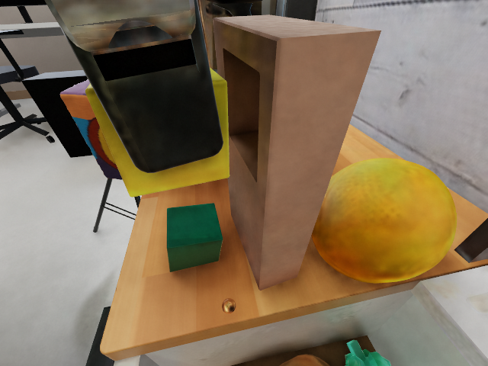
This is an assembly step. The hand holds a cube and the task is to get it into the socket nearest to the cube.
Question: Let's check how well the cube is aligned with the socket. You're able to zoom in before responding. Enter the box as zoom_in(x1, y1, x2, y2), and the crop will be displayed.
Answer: zoom_in(140, 10, 360, 230)
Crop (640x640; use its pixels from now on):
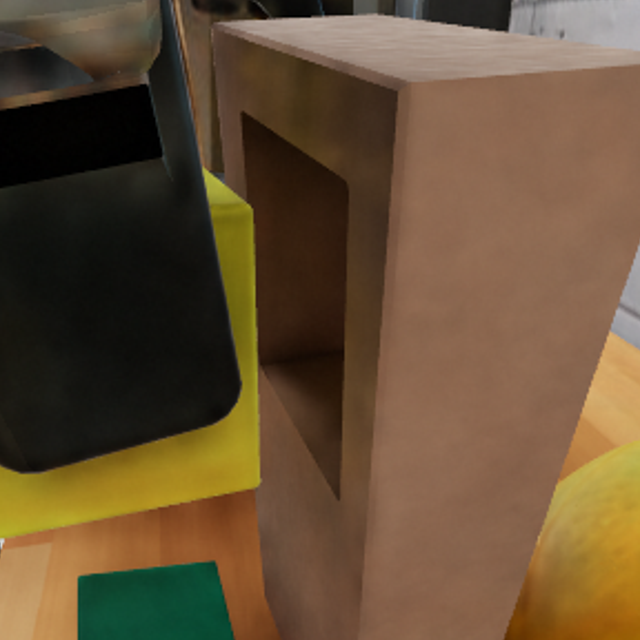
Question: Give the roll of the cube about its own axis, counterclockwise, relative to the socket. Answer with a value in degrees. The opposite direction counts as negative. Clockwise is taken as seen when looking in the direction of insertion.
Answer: 2.3
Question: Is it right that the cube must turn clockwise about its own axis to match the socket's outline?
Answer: Yes
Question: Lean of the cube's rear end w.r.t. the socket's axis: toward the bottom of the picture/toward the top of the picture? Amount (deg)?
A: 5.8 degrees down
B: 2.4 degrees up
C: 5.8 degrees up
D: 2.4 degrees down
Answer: B
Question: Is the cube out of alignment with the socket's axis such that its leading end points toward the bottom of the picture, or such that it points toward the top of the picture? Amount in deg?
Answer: 2.4 degrees down
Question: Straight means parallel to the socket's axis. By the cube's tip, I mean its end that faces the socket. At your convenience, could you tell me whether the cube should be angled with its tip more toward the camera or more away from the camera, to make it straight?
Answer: Toward
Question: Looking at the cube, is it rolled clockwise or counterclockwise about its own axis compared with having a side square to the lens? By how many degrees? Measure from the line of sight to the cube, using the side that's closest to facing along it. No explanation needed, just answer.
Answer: 21.7 degrees clockwise
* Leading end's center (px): x=220, y=313
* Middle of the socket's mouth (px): x=289, y=304
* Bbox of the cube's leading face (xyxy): [180, 145, 262, 489]
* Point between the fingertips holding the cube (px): x=94, y=355
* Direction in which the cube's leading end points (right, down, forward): [0.94, -0.20, 0.29]
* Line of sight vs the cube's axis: 77.8 degrees
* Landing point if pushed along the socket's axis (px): x=288, y=302
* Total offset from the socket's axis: 0 mm
